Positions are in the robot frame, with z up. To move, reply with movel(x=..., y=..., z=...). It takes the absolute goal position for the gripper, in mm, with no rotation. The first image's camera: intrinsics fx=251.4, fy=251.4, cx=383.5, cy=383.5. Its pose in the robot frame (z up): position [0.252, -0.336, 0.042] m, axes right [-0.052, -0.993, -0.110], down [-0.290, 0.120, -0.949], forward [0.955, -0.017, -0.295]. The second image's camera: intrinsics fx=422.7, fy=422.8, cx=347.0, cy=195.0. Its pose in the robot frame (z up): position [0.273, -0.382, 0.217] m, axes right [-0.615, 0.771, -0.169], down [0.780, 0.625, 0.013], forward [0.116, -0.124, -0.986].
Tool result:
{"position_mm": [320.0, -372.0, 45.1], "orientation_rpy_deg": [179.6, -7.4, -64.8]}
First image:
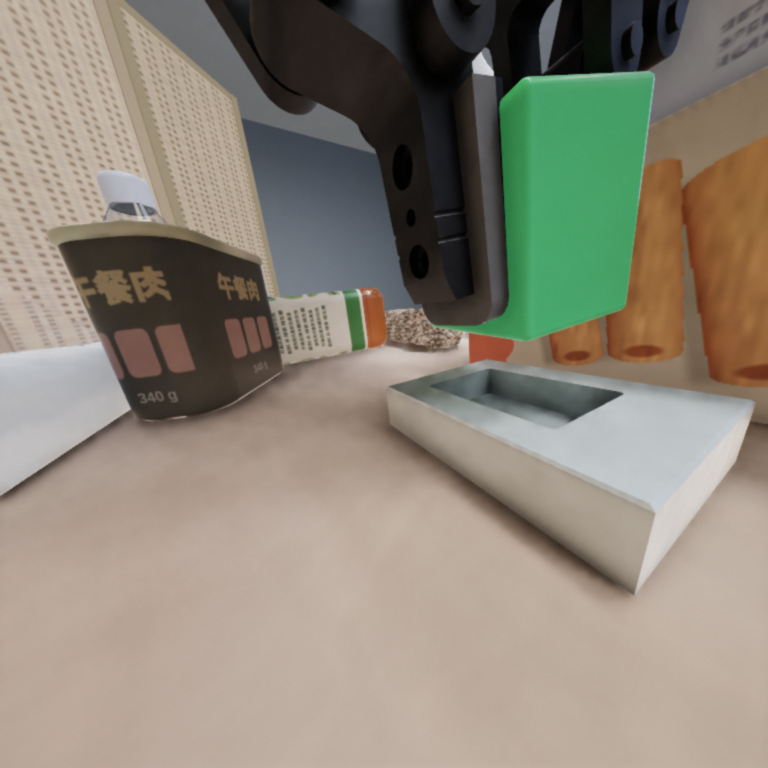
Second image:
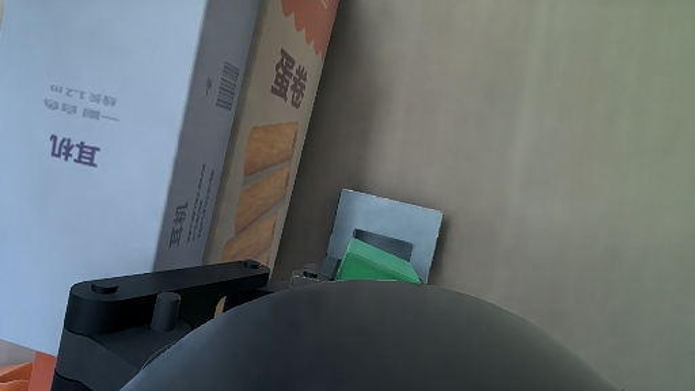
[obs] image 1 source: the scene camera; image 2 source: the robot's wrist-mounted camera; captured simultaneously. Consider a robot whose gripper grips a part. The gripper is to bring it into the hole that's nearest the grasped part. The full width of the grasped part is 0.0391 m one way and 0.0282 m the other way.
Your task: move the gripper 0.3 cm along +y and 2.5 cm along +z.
movel(x=320.0, y=-369.0, z=70.1)
